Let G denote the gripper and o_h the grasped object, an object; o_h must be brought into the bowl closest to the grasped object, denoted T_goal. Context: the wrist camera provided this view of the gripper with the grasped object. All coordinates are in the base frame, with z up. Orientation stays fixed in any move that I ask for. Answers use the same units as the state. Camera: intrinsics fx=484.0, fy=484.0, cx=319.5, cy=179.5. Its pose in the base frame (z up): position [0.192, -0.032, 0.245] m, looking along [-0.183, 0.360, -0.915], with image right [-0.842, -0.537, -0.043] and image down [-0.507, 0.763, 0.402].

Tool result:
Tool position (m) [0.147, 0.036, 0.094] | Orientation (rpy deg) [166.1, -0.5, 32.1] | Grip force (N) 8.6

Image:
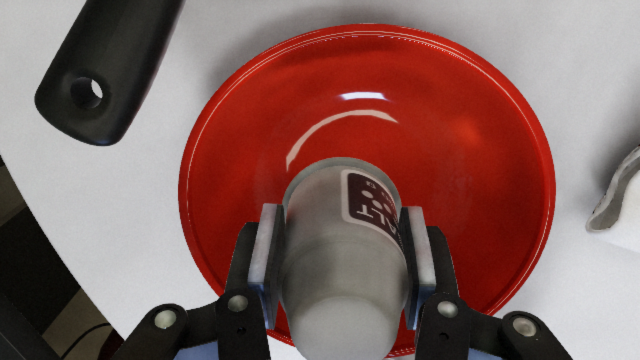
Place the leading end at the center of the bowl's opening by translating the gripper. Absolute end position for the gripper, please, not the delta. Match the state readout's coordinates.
[0.132, 0.041, 0.077]
